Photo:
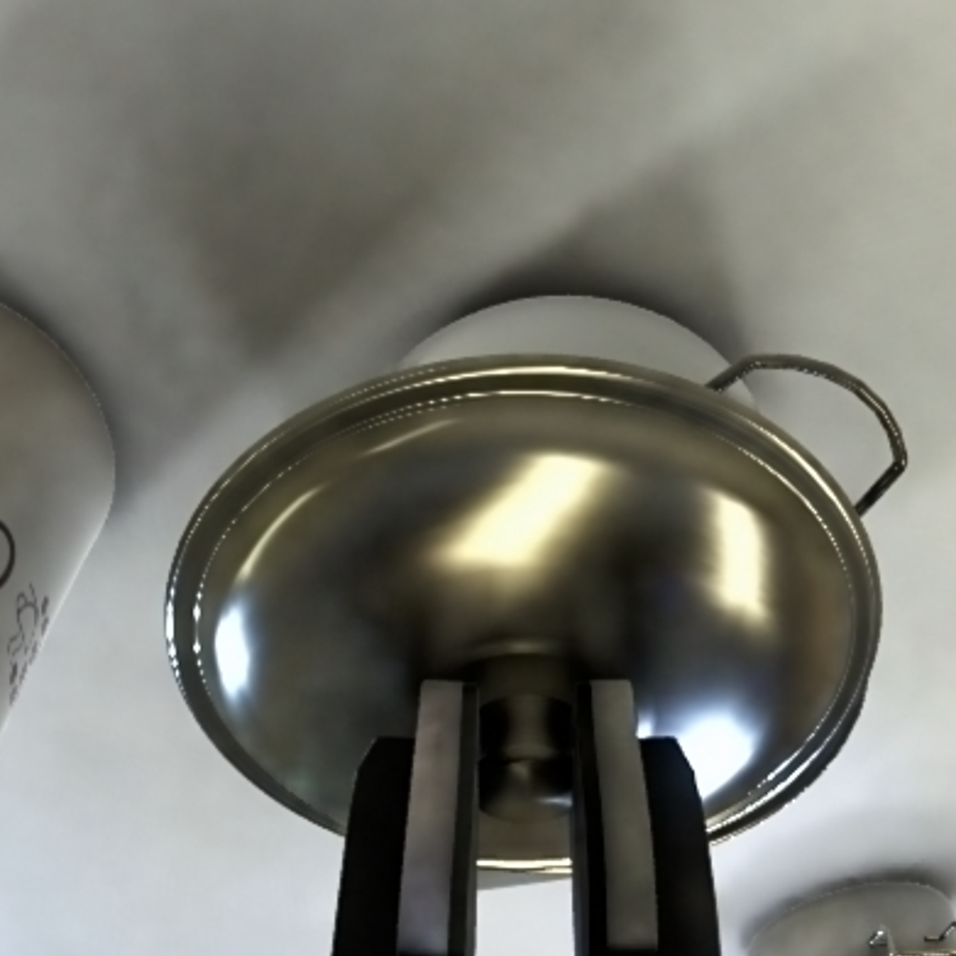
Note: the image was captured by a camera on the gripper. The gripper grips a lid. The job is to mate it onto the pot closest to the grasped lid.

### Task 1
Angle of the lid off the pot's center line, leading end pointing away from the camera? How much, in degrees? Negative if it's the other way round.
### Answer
0
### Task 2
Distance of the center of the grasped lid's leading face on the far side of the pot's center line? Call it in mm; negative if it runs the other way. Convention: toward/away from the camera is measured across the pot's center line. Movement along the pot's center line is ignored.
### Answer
-22.4
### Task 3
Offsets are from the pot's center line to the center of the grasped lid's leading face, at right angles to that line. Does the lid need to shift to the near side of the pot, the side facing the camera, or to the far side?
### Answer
far
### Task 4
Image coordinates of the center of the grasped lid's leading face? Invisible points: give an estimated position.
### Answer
(524, 681)
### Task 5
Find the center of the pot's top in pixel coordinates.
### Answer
(577, 725)
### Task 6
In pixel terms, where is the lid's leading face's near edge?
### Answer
(499, 353)
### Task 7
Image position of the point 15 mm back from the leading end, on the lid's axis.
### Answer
(527, 772)
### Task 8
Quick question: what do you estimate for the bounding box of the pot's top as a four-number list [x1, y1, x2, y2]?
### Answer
[280, 478, 871, 874]
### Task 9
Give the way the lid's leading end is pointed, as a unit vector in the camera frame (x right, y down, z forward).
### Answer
[0.01, -0.66, 0.75]
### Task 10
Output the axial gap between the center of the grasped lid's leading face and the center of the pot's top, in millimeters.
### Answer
10.5 mm
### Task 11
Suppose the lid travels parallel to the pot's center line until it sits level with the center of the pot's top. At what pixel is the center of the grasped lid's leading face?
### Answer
(524, 626)
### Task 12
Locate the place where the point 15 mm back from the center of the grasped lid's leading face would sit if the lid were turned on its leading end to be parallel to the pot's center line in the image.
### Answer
(525, 772)
